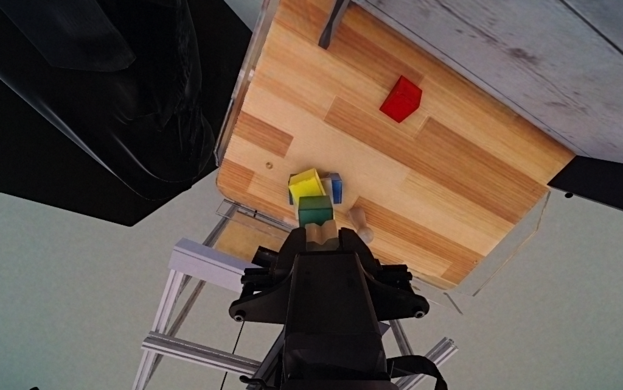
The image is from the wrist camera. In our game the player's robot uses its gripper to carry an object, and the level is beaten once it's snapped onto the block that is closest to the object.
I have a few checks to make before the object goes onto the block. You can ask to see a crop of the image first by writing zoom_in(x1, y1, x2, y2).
zoom_in(250, 180, 350, 280)
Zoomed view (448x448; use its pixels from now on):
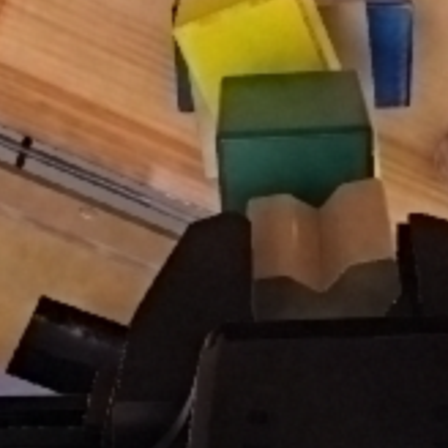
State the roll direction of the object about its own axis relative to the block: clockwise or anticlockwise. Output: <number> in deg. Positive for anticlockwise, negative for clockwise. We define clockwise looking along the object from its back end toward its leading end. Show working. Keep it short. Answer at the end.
Across its leading end, its midline runs from [260, 254] to [392, 233]
Matched to the block, that would run from [259, 246] to [393, 242]
So it's rolled about 8° anticlockwise
Answer: +8
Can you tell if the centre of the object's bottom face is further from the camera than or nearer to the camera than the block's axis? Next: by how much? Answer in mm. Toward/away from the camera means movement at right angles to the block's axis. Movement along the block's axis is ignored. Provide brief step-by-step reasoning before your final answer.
Leading end at [325, 244], block at [297, 200]
Gap along the axis ≈ 8.1 mm
Pushed straight on, it lands at [323, 221]
Its miss has a component of 23.6 px further from the camera
Scale that way ≈ 4.54 px/mm
Offset = 23.6 / 4.54 = 5.2 mm
Answer: further, 5.2 mm
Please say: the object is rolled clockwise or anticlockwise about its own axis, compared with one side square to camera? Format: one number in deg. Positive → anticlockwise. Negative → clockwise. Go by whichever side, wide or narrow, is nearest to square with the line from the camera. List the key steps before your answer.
Across its leading end, its midline runs from [260, 254] to [392, 233]
Square to the camera, that would run from [259, 247] to [392, 240]
So it's rolled about 7° anticlockwise
Answer: +7
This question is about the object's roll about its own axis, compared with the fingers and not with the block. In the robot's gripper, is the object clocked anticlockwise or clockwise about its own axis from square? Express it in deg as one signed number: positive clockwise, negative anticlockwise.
-9
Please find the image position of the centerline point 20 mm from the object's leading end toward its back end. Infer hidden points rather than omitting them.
[330, 312]
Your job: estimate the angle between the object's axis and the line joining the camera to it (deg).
34°
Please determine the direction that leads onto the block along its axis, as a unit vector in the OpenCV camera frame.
[-0.02, -0.38, 0.93]
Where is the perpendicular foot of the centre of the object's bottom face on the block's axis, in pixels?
[299, 222]
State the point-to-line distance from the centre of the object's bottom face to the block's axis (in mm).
6.9 mm
